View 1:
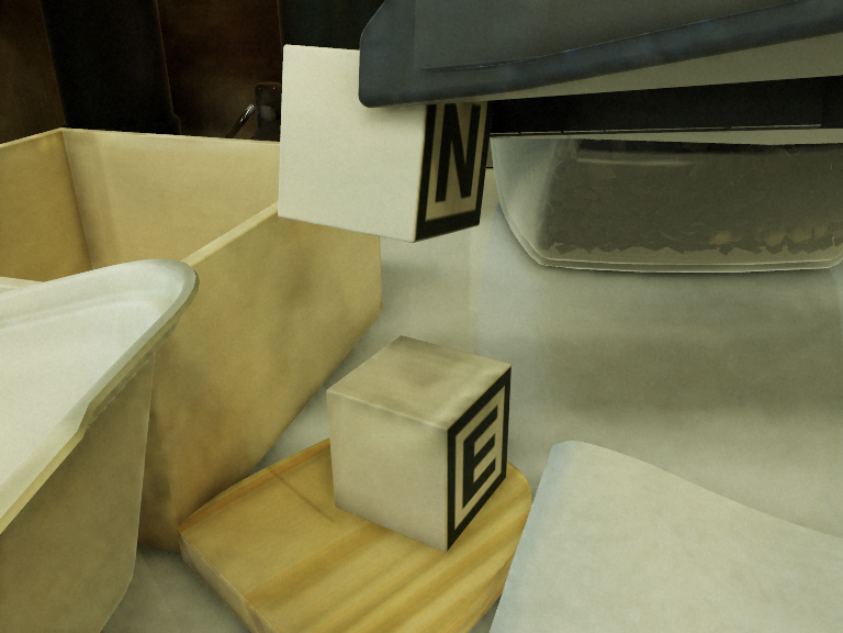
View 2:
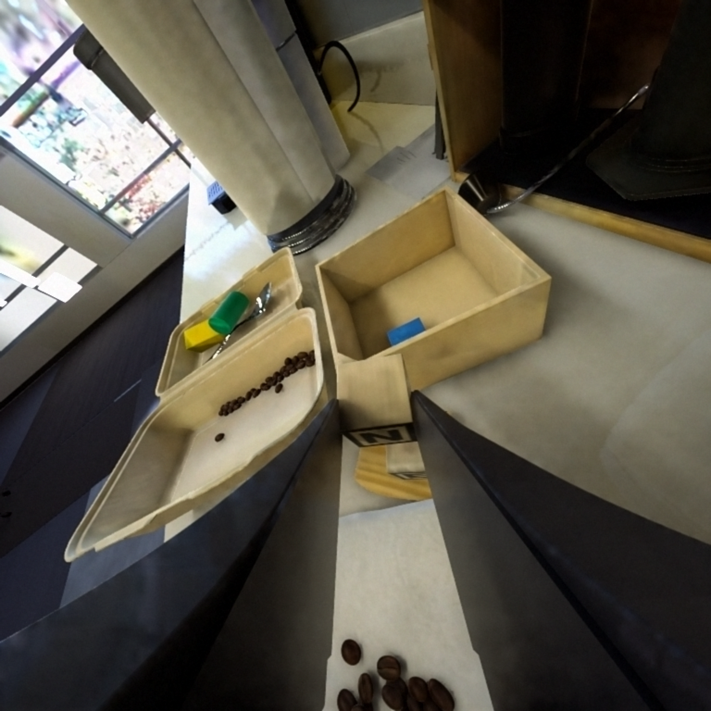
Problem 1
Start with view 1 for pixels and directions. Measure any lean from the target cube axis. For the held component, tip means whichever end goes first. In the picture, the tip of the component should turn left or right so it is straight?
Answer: right
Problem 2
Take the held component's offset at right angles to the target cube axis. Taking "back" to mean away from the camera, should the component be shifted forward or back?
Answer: forward
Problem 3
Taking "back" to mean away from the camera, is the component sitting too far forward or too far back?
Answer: too far back
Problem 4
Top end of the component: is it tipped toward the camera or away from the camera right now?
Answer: away
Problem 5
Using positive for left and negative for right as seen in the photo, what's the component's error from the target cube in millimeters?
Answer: +7 mm
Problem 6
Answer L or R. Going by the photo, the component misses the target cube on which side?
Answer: L
